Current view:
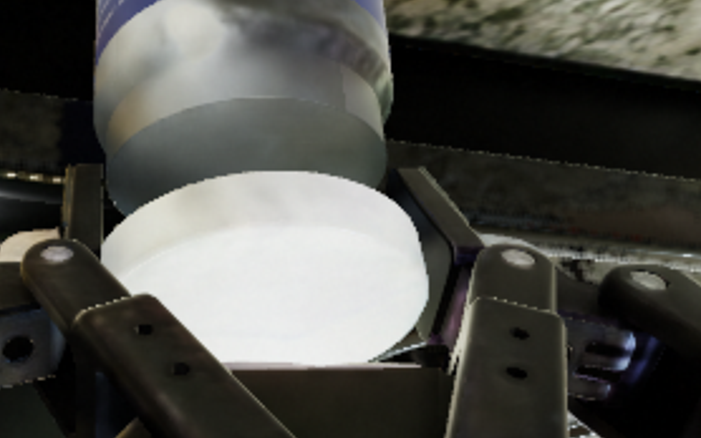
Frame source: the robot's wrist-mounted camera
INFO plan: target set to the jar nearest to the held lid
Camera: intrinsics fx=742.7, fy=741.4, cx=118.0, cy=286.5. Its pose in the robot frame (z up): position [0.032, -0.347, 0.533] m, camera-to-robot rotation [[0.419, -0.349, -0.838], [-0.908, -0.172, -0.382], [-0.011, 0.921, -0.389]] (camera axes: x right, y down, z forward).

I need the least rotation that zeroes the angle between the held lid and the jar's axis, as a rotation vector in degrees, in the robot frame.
[3, -9, 0]
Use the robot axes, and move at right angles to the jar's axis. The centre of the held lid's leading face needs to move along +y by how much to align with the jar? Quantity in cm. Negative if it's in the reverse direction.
0.30
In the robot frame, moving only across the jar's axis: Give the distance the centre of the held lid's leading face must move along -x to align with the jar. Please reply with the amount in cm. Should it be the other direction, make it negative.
-0.34
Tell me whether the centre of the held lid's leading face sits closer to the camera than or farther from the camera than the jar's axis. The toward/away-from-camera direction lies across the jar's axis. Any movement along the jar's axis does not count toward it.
farther
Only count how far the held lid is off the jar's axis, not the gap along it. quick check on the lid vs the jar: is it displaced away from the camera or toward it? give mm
away from the camera, 4.5 mm
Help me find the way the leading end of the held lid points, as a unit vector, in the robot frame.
[-0.16, -0.05, -0.98]
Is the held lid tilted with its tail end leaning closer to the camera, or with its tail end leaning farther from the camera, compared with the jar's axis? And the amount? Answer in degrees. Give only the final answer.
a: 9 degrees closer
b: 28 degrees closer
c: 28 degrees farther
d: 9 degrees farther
a
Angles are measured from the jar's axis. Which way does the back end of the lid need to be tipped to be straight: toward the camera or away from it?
The back end needs to be tipped away from the camera.
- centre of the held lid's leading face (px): [251, 276]
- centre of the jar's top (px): [243, 184]
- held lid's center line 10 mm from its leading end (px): [256, 318]
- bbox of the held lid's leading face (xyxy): [92, 169, 417, 351]
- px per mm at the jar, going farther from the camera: 2.4
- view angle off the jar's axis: 60 degrees
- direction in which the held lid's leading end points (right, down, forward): [-0.01, -0.84, 0.54]
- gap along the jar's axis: 1.94 cm
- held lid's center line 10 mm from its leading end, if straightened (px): [254, 322]
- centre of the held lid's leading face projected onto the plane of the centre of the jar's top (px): [246, 195]
